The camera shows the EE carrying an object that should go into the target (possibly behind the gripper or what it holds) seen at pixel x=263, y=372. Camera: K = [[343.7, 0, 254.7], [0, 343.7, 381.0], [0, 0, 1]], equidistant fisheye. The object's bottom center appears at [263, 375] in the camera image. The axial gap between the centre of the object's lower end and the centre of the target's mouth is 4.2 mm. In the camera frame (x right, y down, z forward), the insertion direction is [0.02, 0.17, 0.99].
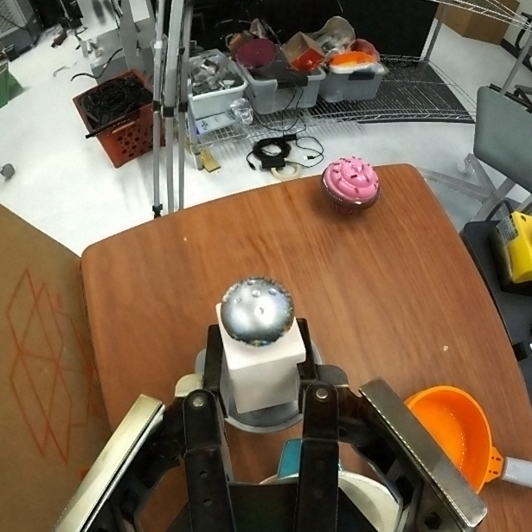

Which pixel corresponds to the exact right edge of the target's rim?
[318, 372]
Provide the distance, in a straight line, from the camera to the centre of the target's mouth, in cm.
18.5 cm
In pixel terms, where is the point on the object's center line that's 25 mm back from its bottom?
[261, 357]
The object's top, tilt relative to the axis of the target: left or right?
Left
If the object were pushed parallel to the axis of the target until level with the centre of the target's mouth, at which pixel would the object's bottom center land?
[263, 377]
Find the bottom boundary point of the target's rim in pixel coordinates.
[263, 427]
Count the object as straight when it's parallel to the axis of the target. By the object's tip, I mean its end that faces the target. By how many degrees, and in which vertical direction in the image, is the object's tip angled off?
9° down
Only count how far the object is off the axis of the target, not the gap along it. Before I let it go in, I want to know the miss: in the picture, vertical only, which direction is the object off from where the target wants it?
Down
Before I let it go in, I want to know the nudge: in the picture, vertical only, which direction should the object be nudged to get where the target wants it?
Up
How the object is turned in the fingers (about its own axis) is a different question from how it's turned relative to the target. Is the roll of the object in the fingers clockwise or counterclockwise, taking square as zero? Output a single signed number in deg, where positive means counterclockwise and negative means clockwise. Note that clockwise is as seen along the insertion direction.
10
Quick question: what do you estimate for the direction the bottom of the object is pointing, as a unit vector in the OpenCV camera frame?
[0.06, 0.31, 0.95]
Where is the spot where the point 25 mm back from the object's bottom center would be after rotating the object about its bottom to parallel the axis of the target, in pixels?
[263, 365]
